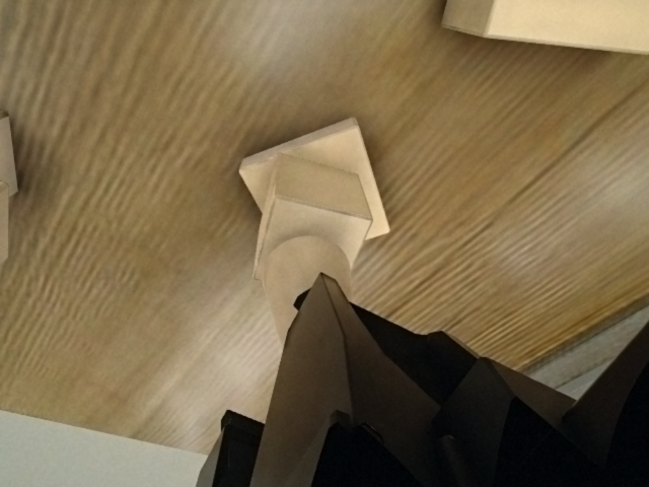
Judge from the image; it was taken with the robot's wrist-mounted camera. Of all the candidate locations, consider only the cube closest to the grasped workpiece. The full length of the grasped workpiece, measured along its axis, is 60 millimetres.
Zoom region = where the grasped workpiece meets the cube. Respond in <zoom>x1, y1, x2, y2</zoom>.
<zoom>210, 150, 440, 380</zoom>
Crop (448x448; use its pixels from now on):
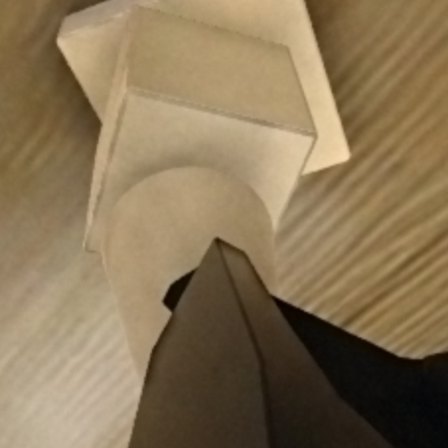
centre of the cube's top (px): (196, 196)
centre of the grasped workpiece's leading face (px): (188, 243)
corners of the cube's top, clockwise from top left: (123, 87), (323, 134), (253, 283), (81, 253)
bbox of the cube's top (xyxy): [81, 87, 323, 283]
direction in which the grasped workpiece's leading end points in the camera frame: [-0.14, -0.42, 0.90]
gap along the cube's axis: 0.0094 m
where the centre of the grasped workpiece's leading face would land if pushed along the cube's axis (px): (186, 202)
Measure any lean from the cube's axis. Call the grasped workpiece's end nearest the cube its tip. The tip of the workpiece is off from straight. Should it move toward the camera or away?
toward
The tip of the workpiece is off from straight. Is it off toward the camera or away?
away
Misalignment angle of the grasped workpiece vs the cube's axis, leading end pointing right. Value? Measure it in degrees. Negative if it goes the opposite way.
-4
